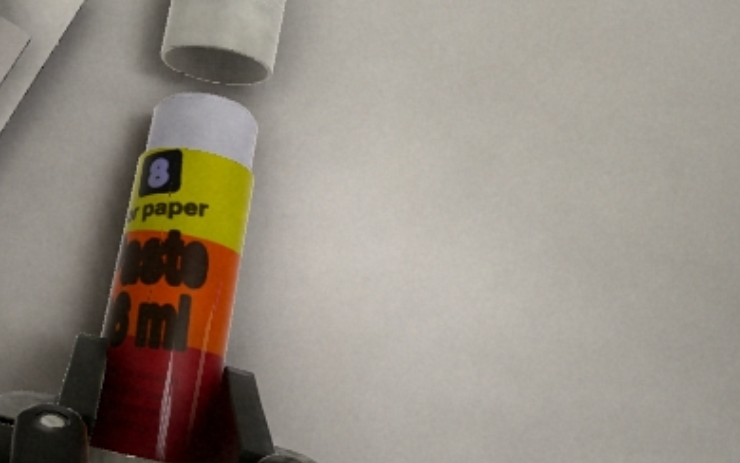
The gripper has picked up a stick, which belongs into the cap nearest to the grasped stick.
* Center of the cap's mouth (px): (215, 66)
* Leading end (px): (207, 112)
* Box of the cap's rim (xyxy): [163, 46, 268, 83]
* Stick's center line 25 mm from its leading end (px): (189, 204)
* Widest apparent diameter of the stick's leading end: 95 px
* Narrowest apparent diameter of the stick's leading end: 38 px
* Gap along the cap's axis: 12 mm
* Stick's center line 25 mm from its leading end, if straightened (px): (188, 207)
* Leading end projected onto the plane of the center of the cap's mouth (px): (215, 69)
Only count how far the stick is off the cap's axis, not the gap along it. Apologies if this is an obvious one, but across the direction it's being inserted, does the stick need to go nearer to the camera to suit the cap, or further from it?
nearer
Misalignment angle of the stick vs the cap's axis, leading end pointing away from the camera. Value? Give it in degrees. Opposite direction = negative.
+9
